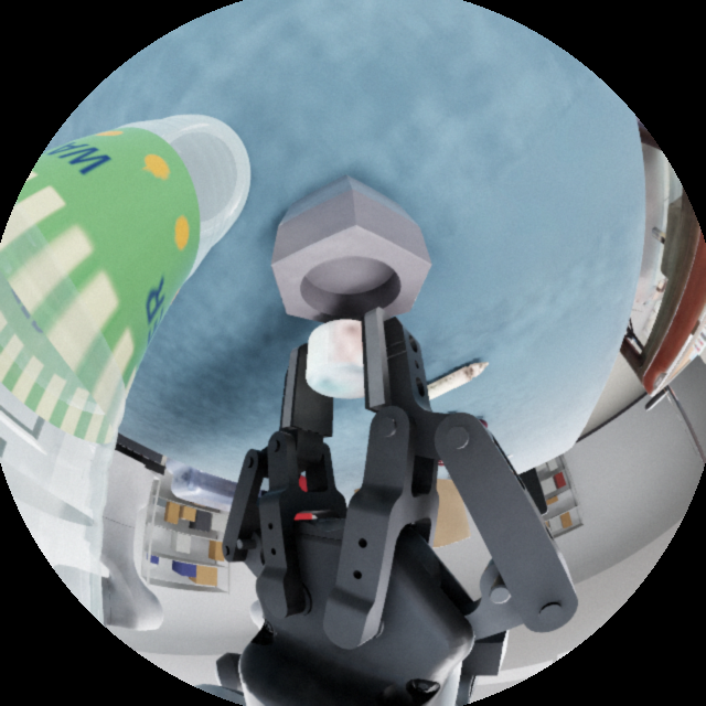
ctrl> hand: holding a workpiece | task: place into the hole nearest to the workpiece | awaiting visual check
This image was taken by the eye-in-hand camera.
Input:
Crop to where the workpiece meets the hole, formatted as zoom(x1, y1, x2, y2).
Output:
zoom(210, 180, 450, 420)
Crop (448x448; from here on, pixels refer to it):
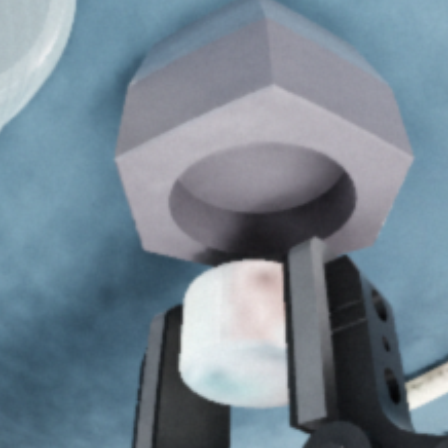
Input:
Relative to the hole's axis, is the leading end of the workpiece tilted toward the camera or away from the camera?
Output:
Away
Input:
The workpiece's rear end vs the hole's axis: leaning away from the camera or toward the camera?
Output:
Toward
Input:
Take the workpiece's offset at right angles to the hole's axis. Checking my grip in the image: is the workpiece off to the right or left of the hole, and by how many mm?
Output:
Left, 2.6 mm
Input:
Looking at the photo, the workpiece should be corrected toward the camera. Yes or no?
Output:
Yes
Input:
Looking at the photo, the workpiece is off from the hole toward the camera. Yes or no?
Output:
No
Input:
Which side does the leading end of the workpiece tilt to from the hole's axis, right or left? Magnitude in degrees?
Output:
Right, 3°
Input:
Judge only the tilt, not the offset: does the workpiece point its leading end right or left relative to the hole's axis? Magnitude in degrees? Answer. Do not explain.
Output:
Right, 3°
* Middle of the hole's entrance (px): [263, 207]
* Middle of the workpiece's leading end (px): [255, 302]
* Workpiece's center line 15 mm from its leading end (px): [254, 361]
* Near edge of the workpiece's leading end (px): [253, 256]
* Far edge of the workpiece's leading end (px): [257, 338]
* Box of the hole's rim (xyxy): [168, 142, 356, 254]
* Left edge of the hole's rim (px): [169, 213]
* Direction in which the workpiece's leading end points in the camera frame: [0.01, -0.84, 0.54]
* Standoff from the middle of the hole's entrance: 8.9 mm
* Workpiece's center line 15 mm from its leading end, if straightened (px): [259, 366]
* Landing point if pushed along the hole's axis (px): [254, 267]
